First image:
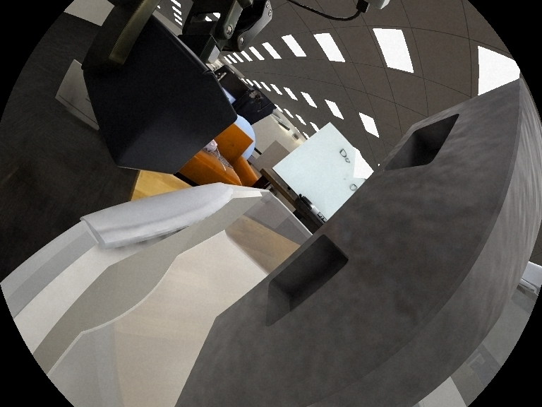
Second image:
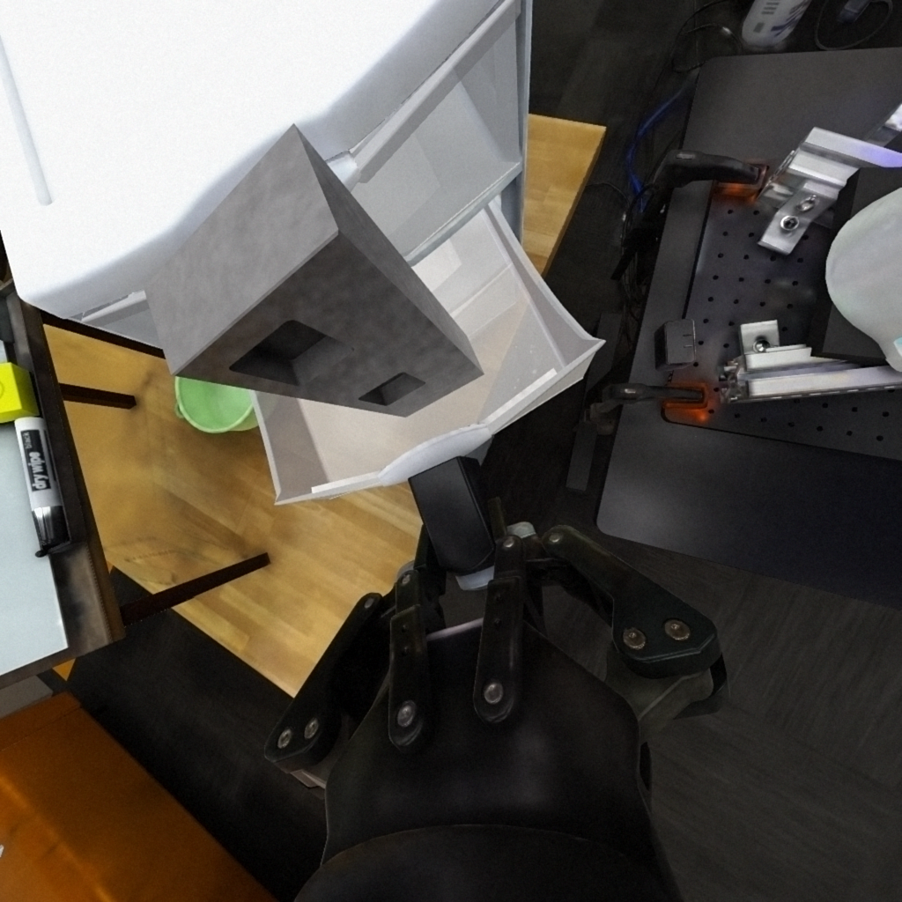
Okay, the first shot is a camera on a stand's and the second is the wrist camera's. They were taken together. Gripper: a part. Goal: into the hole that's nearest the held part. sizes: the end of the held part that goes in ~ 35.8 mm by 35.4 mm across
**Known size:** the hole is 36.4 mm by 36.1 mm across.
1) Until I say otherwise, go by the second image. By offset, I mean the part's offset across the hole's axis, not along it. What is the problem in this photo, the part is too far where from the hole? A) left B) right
B
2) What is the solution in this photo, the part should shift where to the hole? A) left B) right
A
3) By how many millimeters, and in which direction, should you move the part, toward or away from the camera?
13.1 mm away from the camera
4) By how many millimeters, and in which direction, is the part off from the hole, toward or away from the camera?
13.1 mm toward the camera
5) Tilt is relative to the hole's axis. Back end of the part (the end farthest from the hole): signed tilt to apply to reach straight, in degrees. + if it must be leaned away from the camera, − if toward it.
5.4°
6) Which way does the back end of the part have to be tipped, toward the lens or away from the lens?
Away from the lens
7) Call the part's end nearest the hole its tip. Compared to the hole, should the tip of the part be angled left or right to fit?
Left.
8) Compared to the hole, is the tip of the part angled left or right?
Right.
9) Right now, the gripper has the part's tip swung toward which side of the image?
Right
